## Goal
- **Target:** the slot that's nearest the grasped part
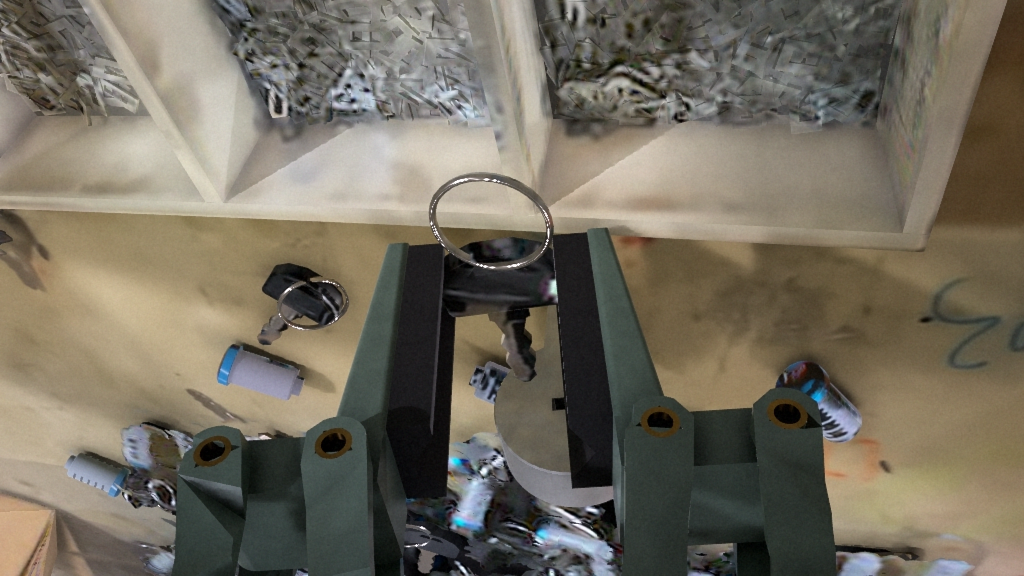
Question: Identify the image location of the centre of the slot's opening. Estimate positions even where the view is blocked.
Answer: (571, 402)
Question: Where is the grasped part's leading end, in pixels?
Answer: (526, 378)
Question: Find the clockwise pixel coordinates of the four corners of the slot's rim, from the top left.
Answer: (554, 398), (587, 395), (588, 406), (554, 409)
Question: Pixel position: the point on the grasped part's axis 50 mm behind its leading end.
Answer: (495, 262)
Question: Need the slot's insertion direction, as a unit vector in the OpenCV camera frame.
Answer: [0.15, 0.66, 0.73]
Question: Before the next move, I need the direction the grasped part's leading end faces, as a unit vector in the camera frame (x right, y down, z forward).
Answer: [0.15, 0.58, 0.80]
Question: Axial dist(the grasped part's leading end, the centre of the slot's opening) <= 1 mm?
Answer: No
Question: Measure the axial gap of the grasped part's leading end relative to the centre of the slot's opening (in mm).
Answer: 12.0 mm
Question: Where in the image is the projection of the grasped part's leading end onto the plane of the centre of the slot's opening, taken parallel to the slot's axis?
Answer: (532, 403)
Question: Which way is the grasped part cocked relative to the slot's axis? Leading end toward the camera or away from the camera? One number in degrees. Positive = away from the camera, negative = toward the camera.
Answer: +6
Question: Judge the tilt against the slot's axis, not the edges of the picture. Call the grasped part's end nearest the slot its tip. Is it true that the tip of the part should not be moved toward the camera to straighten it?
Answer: No
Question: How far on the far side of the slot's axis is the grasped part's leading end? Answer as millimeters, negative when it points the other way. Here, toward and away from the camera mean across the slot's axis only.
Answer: +2.1
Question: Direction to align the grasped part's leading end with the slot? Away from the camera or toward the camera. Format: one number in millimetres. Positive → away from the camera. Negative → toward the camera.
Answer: -2.1
